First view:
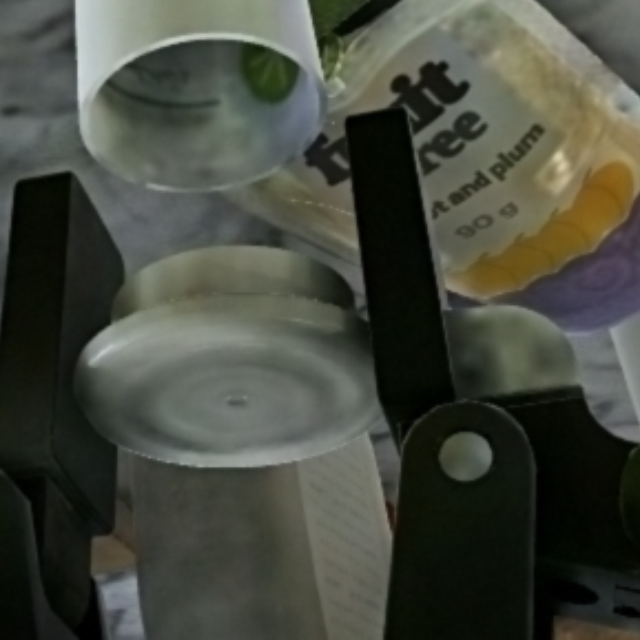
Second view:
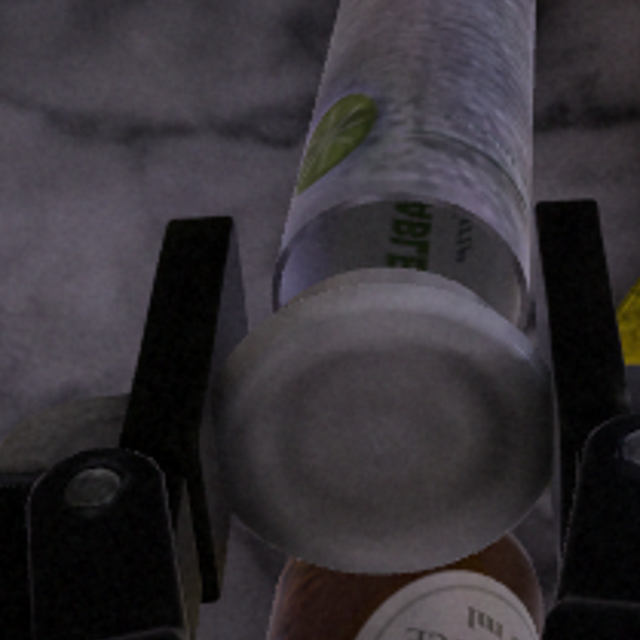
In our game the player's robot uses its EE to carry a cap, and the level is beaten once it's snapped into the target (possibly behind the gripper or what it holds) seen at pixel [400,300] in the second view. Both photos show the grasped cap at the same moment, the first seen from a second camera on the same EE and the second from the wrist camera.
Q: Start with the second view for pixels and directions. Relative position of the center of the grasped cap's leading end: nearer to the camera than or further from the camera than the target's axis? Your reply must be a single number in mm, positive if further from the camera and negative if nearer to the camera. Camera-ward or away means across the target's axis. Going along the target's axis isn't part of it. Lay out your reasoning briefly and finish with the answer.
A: The second view: leading end at (386, 376), target at (400, 300)
The first view: leading end at (233, 312), target at (204, 117)
Let g be the gap along the axis, d the offset away from the second view's camera, and s the offset to the right in the second view
s ≈ -0.4 mm
In the second view it looks 7.9 mm out along the axis: 0.59 g + 0.81 d = 7.9
In the first view it looks 22.1 mm out along the axis: 0.77 g - 0.63 d + 0.02 s = 22.1
Solving: g = 23.0 mm, d = -7.0 mm
=> -7.0
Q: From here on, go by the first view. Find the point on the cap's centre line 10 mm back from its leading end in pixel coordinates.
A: (237, 393)
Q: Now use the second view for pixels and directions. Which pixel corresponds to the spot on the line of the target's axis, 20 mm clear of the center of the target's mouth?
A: (385, 411)
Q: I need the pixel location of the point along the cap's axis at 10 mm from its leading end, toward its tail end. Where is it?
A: (384, 439)
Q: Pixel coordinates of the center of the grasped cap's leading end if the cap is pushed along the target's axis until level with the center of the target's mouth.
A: (403, 251)
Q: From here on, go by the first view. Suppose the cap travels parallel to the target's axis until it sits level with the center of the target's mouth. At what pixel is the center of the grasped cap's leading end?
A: (213, 152)
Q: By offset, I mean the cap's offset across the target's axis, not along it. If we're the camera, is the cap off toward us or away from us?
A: away from us
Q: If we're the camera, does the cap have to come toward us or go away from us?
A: toward us
